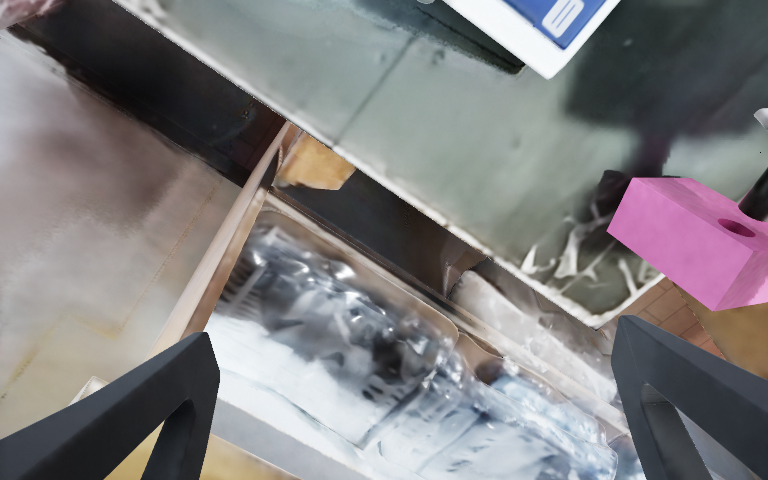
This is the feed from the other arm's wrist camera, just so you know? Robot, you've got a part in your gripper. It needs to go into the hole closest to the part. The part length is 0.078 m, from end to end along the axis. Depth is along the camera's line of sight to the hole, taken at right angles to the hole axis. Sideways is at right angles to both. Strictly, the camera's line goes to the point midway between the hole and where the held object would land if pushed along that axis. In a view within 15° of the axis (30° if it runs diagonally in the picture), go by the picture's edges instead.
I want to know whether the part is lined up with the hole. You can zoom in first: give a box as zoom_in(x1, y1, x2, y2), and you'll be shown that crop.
zoom_in(668, 180, 768, 280)
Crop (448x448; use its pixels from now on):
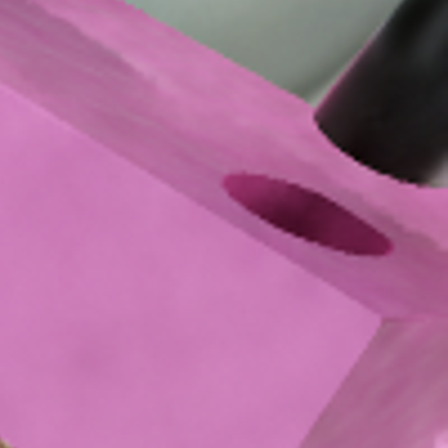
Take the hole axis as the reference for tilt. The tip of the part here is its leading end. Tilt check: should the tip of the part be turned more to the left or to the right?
right
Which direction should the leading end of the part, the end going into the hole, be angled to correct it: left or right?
right
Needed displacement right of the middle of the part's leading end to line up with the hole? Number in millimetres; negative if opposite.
-3
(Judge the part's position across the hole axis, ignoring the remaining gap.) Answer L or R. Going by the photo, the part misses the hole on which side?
R
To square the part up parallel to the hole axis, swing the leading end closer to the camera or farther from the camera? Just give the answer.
closer
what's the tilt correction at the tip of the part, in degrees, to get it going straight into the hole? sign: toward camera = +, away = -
+10°
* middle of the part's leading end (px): x=387, y=144
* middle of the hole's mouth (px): x=306, y=213
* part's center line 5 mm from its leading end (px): x=415, y=111
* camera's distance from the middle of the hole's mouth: 33.2 cm
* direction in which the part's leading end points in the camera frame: [-0.16, 0.72, 0.68]
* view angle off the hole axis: 73°
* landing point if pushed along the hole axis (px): x=335, y=224
